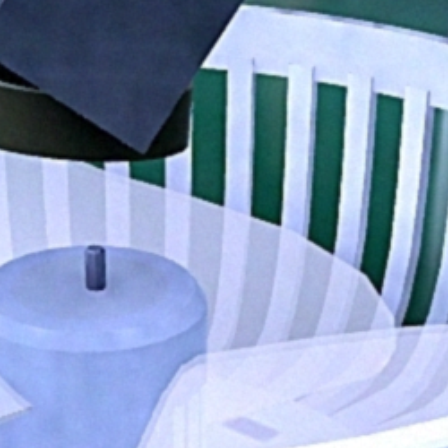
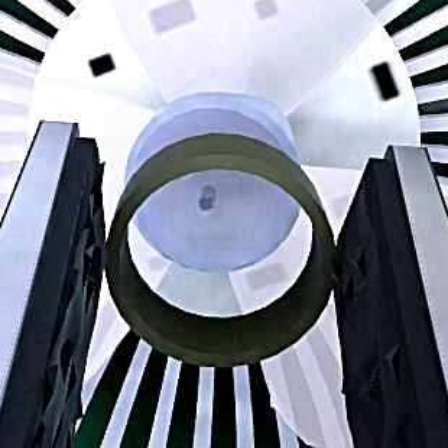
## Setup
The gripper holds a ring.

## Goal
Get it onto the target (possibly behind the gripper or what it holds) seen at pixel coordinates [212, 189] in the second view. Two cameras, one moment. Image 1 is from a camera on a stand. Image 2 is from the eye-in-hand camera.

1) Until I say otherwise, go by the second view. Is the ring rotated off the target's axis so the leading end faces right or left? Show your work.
Leading end at (219, 234)
10 mm back along its center line: (220, 276)
If it were straight, that would be at (215, 267)
The difference has a component of 6.7 px right
At about 8.48 px/mm, that's 6.7 / 8.48 = 0.8 mm
Its back end leans asin(0.8 / 10) = 5° that way, so its leading end points left
So: Left
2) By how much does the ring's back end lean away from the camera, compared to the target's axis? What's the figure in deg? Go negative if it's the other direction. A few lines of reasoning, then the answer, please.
If it were straight, the ring would be seen about 22° from end-on
It's seen about 28° from end-on
Its back end leans 28 - 22 = 6° away from the camera, so its leading end points toward the camera
So: 6
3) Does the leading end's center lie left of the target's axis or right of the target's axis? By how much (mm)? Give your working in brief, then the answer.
Leading end at (219, 234), target at (212, 189)
Gap along the axis ≈ 19.9 mm
Pushed straight on, it lands at (226, 187)
Its miss has a component of 13.4 px right
Scale that way ≈ 6.03 px/mm
Offset = 13.4 / 6.03 = 2.2 mm
So: Right, 2.2 mm
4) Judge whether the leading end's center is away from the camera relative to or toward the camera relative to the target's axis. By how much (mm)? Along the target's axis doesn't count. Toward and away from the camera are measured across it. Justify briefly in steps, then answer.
The second view: leading end at (219, 234), target at (212, 189)
The first view: leading end at (74, 133), target at (89, 286)
Let g be the gap along the axis, d the offset away from the second view's camera, and s the offset to the right in the second view
s ≈ 2.2 mm
In the second view it looks 5.5 mm out along the axis: 0.31 g + 0.95 d - 0.03 s = 5.5
In the first view it looks 19.0 mm out along the axis: 0.91 g + 0.1 d + 0.39 s = 19.0
Solving: g = 20.0 mm, d = -0.7 mm
So: Toward, 0.7 mm
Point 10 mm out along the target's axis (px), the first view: (87, 213)
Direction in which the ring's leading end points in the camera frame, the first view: [-0.11, 0.92, 0.38]
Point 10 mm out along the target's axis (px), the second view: (208, 210)
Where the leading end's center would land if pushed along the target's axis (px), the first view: (79, 280)
